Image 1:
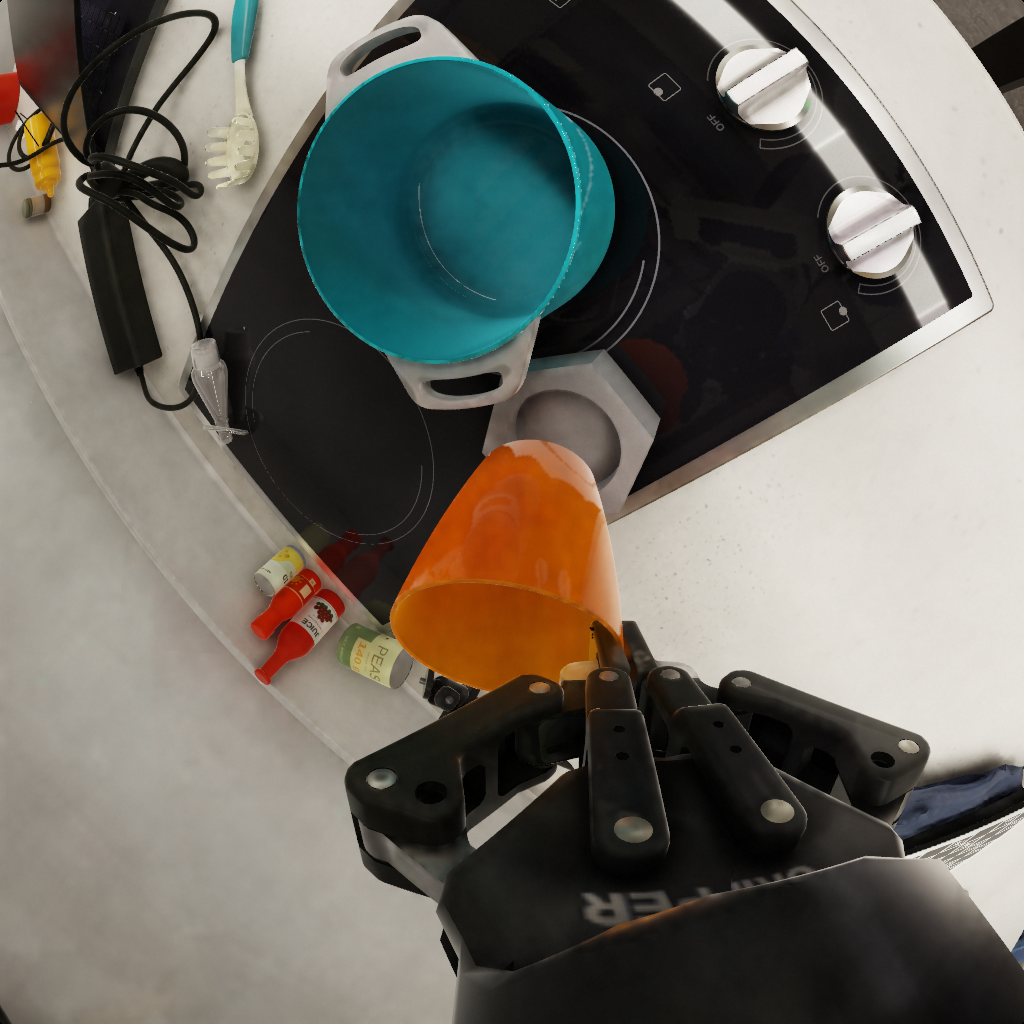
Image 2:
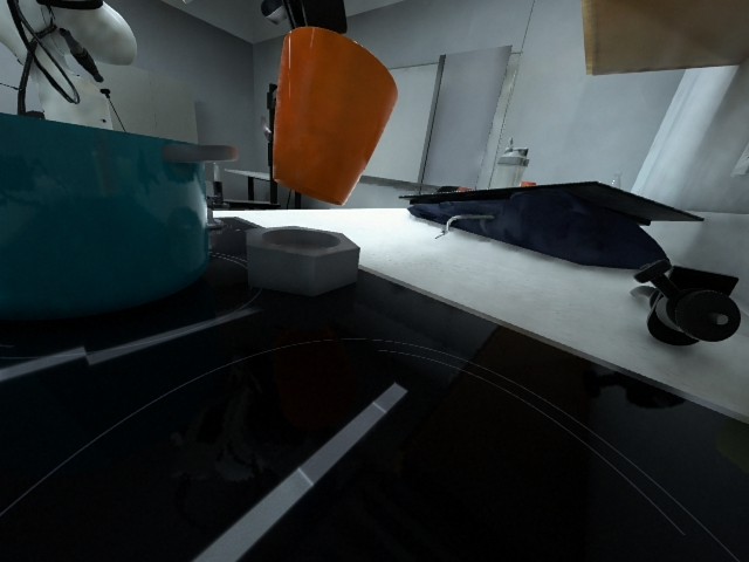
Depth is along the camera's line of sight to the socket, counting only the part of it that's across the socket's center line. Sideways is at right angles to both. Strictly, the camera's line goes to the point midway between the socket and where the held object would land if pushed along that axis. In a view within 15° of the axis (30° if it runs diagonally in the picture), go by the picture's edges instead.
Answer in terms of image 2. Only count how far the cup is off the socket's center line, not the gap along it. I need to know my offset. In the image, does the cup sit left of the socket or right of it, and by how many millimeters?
Right of it, 3.5 mm
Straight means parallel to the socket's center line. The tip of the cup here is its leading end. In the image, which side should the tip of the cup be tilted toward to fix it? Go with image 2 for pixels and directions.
Right
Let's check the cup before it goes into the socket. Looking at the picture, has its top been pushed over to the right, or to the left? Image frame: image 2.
Right
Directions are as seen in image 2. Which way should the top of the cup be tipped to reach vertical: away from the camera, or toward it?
toward
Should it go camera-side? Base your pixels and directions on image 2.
No.
